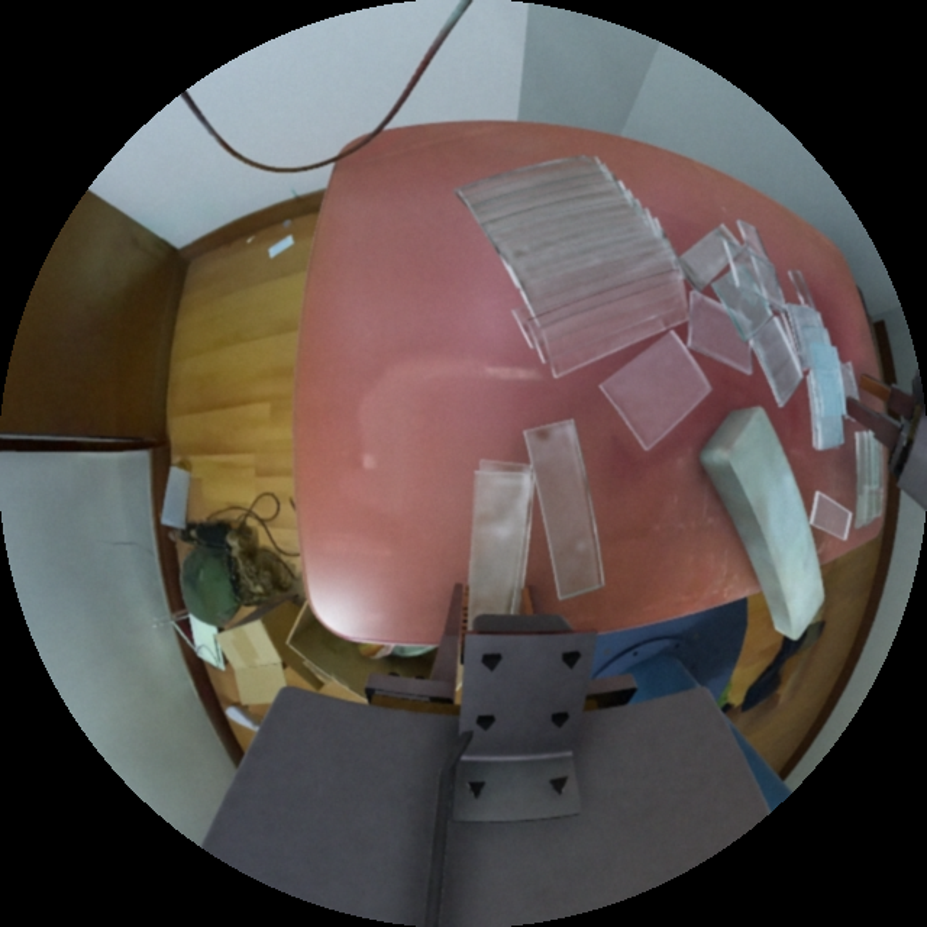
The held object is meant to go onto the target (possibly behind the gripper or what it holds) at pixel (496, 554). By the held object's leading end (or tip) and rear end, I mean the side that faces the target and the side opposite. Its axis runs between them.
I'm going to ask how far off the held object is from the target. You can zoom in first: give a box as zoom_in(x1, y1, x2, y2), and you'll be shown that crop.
zoom_in(290, 390, 650, 750)
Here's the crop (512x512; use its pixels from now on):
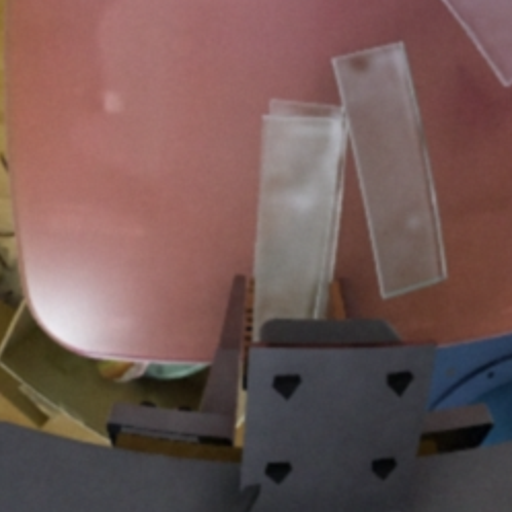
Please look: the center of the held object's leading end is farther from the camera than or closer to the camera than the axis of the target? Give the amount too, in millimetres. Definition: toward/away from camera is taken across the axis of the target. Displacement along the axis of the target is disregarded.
4 mm farther
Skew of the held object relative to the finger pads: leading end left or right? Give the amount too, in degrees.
Can't tell exactly from this view: probably between 38° left and 5° right. I'd look again from closer, or from another side.
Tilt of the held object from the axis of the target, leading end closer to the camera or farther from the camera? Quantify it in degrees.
7° closer
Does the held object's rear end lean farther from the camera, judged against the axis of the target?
yes
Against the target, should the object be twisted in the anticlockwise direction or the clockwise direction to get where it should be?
clockwise
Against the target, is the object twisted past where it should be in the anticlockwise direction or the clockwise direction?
anticlockwise
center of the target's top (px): [293, 233]
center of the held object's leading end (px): [294, 253]
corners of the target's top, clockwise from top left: [270, 98], [345, 105], [311, 347], [243, 342]
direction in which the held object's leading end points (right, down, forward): [0.03, -0.14, 0.99]
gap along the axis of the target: 8 mm
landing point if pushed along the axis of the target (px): [293, 245]
